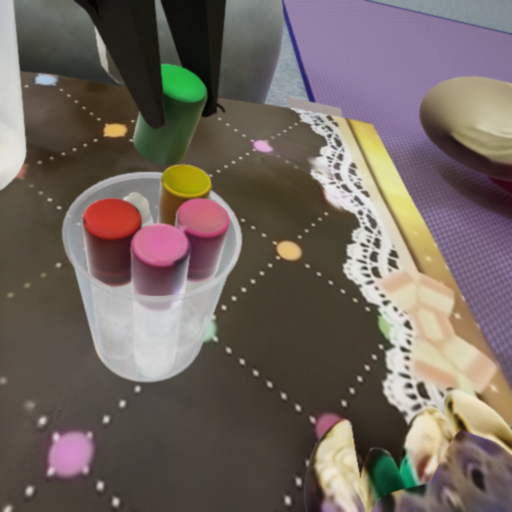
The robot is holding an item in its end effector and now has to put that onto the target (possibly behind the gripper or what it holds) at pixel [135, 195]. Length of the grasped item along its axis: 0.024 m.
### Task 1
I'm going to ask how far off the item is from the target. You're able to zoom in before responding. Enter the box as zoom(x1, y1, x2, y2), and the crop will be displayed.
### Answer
zoom(0, 40, 240, 280)
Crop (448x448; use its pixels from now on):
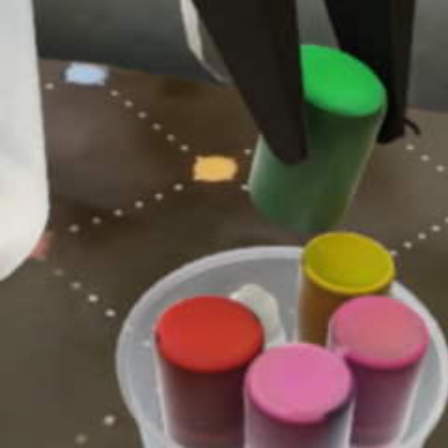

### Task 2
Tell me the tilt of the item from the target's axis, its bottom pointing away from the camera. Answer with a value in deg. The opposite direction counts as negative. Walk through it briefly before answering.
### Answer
If it were straight, the item would be seen about 54° from end-on
It's seen about 47° from end-on
Its rear end leans 54 - 47 = 7° closer to the camera, so its bottom points farther from the camera
So: 7

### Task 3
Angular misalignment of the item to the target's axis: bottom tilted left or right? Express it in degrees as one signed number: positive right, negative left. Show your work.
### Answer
Bottom at (298, 196)
20 mm back along its center line: (329, 99)
If it were straight, that would be at (305, 83)
The difference has a component of 24.2 px right
At about 6.96 px/mm, that's 24.2 / 6.96 = 3.5 mm
Its rear end leans asin(3.5 / 20) = 10° that way, so its bottom points left
So: -10

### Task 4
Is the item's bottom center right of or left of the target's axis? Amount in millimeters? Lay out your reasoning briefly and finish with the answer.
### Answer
Bottom at (298, 196), target at (252, 290)
Gap along the axis ≈ 16.9 mm
Pushed straight on, it lands at (294, 273)
Its miss has a component of 41.2 px right
Scale that way ≈ 5.78 px/mm
Offset = 41.2 / 5.78 = 7.1 mm
So: Right, 7.1 mm

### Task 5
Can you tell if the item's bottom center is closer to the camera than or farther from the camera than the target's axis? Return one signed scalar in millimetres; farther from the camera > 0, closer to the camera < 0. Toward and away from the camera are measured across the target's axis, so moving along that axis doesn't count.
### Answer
5.3

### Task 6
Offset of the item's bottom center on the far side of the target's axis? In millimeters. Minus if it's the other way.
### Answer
5.3

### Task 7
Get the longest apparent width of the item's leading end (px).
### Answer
103 px

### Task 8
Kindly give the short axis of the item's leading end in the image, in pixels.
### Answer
67 px

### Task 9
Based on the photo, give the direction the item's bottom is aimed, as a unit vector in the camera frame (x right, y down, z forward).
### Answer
[-0.40, 0.51, 0.76]

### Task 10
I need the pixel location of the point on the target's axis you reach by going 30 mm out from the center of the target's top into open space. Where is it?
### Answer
(253, 139)
